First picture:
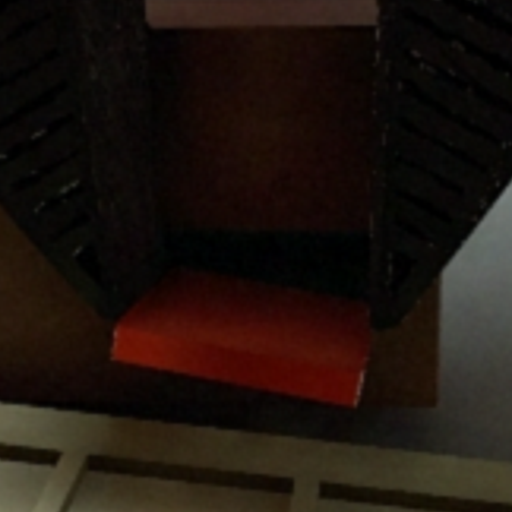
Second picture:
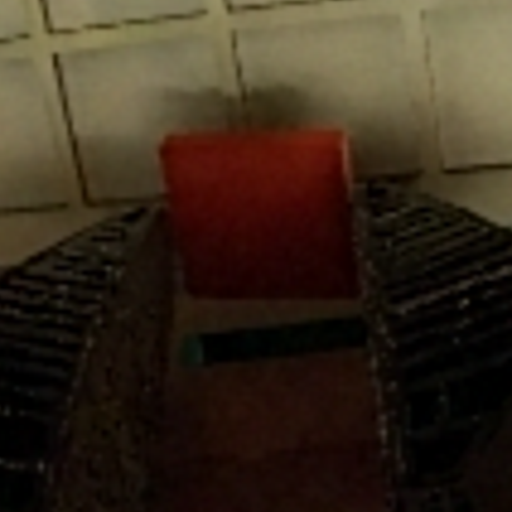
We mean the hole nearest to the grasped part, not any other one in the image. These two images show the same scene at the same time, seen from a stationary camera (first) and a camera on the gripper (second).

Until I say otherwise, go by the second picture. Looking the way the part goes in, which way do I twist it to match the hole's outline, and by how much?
Counterclockwise, 10°

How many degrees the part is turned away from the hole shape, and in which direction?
10° clockwise

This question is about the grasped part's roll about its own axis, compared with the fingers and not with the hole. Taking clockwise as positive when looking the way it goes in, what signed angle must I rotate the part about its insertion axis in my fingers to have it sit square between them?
-10°

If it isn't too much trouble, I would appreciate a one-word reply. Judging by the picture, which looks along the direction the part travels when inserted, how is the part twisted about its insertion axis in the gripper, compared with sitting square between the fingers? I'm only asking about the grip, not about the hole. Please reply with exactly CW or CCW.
CW

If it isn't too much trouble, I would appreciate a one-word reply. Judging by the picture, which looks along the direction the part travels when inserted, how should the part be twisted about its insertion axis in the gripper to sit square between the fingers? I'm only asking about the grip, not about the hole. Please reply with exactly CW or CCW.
CCW

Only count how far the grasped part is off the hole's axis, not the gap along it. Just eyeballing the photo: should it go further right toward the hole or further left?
It should go further right.

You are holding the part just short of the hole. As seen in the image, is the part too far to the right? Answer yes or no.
No

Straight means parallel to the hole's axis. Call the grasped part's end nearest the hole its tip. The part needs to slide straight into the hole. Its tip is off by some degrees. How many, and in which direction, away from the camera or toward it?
10 degrees, away from the camera.

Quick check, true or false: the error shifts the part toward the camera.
False
